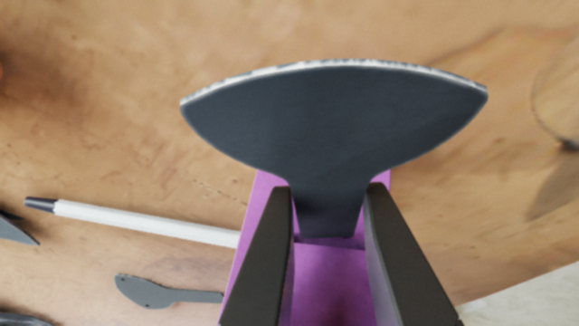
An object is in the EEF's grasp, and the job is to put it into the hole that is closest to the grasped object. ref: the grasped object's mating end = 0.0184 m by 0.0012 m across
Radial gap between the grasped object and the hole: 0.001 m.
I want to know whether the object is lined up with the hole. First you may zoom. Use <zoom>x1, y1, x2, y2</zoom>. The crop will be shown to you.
<zoom>200, 0, 480, 280</zoom>
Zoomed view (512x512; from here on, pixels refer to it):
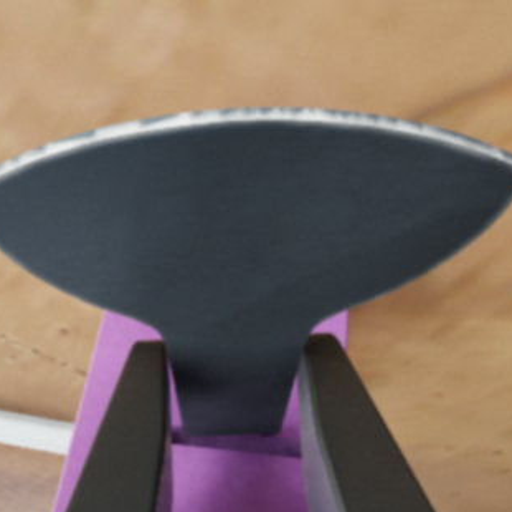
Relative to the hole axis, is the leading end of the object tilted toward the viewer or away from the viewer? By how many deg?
12 deg away
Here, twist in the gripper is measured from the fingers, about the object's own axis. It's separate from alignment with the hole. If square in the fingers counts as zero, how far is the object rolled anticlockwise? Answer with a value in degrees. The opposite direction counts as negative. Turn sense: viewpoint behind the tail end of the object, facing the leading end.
0
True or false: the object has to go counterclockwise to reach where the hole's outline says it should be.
False.
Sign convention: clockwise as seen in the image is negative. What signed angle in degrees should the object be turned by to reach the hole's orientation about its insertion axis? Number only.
-9
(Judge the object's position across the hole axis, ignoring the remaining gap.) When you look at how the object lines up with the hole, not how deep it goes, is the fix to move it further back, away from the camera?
No
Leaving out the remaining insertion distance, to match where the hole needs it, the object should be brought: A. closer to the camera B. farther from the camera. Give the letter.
A
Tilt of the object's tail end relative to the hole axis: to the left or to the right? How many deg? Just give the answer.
1 deg right
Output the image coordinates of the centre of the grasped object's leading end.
[232, 431]
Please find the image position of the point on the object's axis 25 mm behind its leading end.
[234, 363]
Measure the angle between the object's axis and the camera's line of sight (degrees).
19
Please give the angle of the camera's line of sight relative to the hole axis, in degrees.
31
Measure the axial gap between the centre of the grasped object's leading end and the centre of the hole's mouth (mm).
0.2
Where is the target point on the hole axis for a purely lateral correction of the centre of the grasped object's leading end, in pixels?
[234, 440]
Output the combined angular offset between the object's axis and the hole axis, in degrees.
12
